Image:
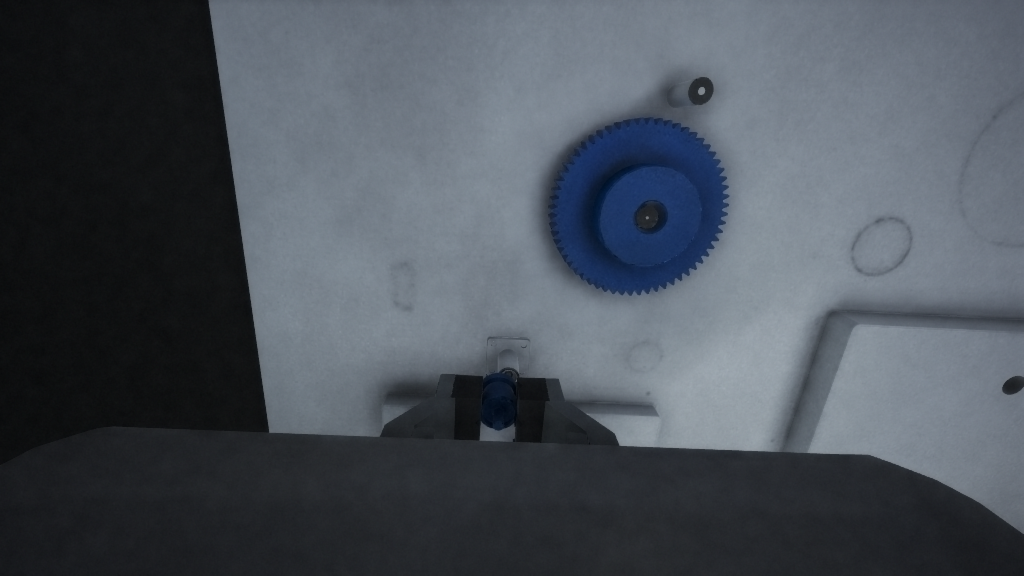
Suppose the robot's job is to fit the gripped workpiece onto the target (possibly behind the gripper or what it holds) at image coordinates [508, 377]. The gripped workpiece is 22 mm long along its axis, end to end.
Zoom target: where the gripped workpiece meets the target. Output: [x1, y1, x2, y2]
[450, 360, 560, 470]
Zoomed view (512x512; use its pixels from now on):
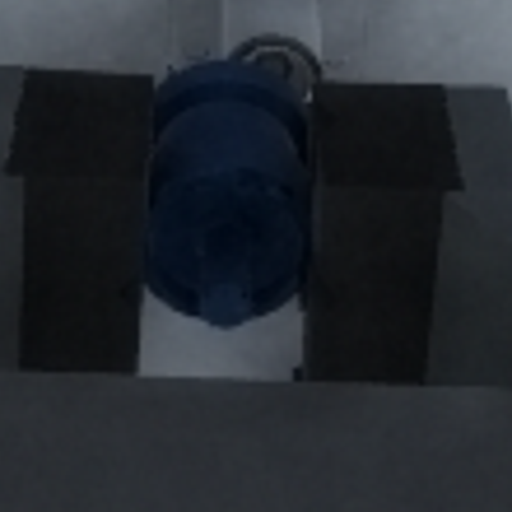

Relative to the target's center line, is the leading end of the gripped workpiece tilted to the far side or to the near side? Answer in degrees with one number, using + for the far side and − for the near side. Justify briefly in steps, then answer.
If it were straight, the gripped workpiece would be seen about 33° from end-on
It's seen about 31° from end-on
Its rear end leans 33 - 31 = 2° to the near side, so its leading end points to the far side
=> 2

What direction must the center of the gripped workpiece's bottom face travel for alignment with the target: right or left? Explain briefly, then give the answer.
Leading end at (224,136), target at (272,83)
Gap along the axis ≈ 4.8 mm
Pushed straight on, it lands at (224,103)
Its miss has a component of 48.4 px left
Scale that way ≈ 12.29 px/mm
Offset = 48.4 / 12.29 = 3.9 mm
=> Right

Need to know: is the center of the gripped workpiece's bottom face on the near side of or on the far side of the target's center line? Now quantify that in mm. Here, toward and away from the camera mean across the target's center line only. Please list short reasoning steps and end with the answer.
Leading end at (224,136), target at (272,83)
Gap along the axis ≈ 4.8 mm
Pushed straight on, it lands at (224,103)
Its miss has a component of 19.6 px to the far side
Scale that way ≈ 10.73 px/mm
Offset = 19.6 / 10.73 = 1.8 mm
=> Far side, 1.8 mm

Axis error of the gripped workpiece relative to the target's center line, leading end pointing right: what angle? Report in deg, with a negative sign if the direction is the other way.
0

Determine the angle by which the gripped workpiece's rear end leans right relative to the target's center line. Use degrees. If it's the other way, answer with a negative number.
0
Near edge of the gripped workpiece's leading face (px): (222,55)
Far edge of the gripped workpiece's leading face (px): (226,215)
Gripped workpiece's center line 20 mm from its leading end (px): (223,289)
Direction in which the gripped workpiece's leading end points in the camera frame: [-0.03, -0.31, 0.95]
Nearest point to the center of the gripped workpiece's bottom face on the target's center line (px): (273,115)
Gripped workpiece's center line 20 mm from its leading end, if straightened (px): (224,294)
